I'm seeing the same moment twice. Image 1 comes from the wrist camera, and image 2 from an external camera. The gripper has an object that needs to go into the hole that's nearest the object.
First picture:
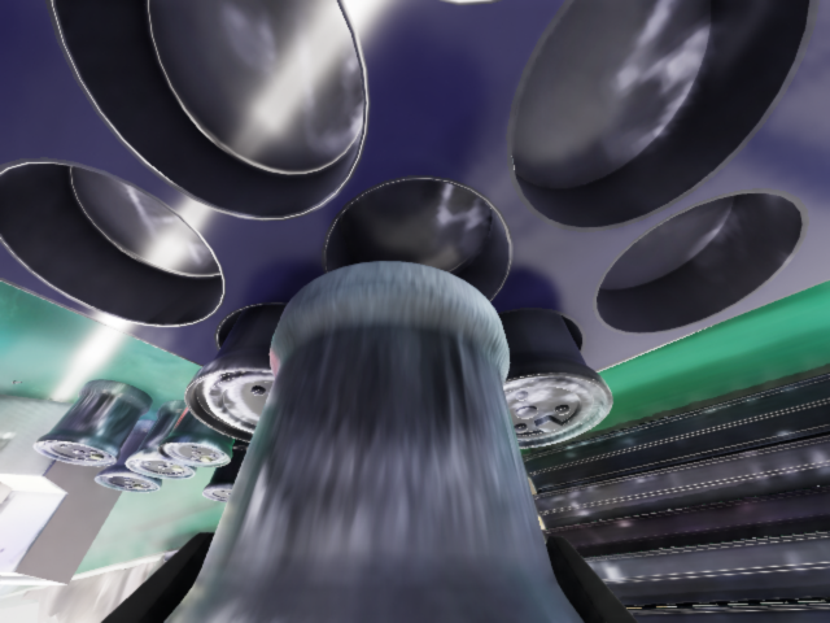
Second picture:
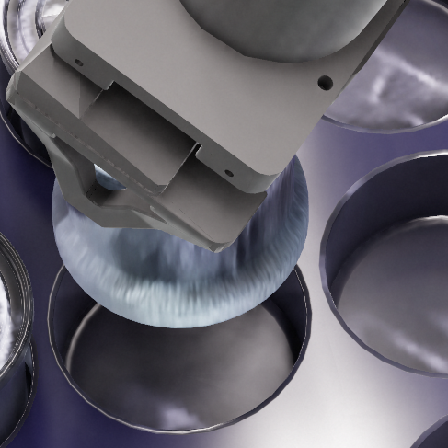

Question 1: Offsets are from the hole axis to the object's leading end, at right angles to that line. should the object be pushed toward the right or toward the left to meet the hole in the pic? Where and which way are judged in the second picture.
toward the left

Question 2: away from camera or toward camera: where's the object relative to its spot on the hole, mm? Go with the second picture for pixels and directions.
away from camera, 9 mm

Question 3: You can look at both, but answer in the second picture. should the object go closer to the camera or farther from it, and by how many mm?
closer to the camera, 9 mm
